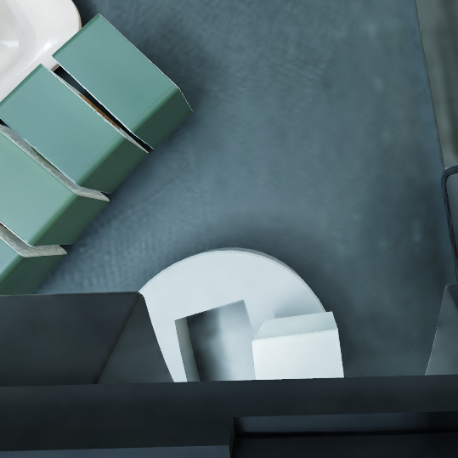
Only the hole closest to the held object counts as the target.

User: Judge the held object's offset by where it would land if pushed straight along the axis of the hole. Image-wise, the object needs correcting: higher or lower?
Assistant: Higher

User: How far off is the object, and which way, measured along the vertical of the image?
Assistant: 0.9 mm toward the bottom

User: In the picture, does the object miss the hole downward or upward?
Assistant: It misses downward in the picture.

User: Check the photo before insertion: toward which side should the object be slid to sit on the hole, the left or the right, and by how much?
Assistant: The left, 25.1 mm

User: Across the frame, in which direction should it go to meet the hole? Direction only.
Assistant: left

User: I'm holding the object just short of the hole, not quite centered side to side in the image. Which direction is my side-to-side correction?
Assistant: Leftward.

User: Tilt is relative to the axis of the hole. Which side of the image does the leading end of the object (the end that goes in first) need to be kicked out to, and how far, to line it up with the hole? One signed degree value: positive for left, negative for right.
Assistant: 5°

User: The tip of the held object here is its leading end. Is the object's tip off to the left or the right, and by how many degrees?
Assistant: The right, 5°

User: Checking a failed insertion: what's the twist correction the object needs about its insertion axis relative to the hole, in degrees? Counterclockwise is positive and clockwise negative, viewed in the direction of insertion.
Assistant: 9°

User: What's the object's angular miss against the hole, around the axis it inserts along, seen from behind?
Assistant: 9 degrees clockwise
